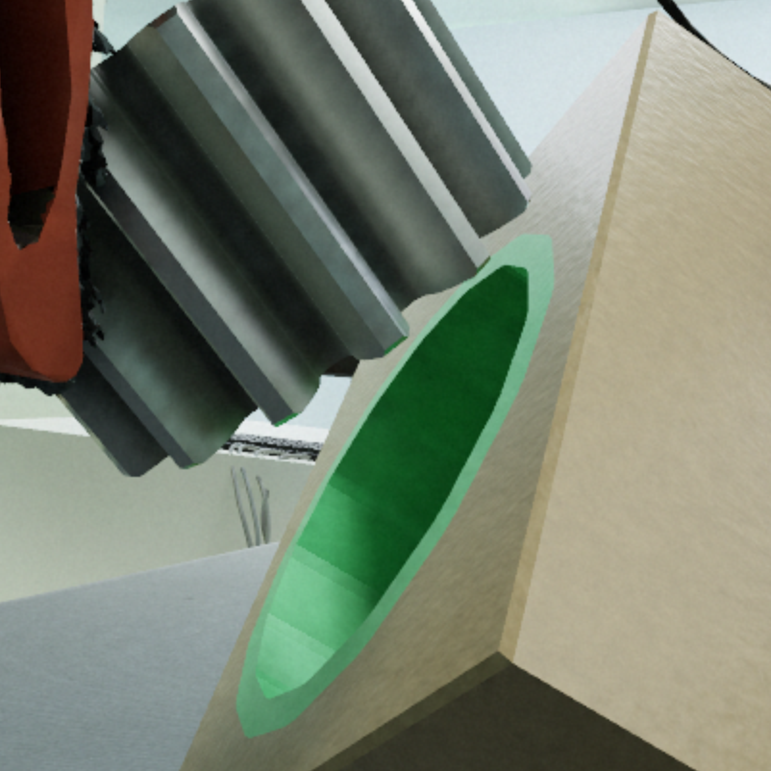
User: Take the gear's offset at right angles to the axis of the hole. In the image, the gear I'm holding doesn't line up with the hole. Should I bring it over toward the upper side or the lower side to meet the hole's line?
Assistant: lower
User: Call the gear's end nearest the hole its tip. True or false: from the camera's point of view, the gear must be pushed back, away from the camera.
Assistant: True
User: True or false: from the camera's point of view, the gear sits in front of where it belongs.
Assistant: True
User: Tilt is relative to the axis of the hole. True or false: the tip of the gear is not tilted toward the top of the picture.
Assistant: True
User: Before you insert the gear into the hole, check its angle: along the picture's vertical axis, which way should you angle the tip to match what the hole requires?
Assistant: Up
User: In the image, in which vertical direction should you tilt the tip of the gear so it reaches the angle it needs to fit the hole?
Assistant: Up
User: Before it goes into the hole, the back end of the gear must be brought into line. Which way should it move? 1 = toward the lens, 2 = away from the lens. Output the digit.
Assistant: 2
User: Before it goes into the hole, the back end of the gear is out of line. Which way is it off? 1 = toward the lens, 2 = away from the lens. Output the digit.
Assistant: 1
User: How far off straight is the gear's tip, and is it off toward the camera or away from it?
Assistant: 11°, away from the camera
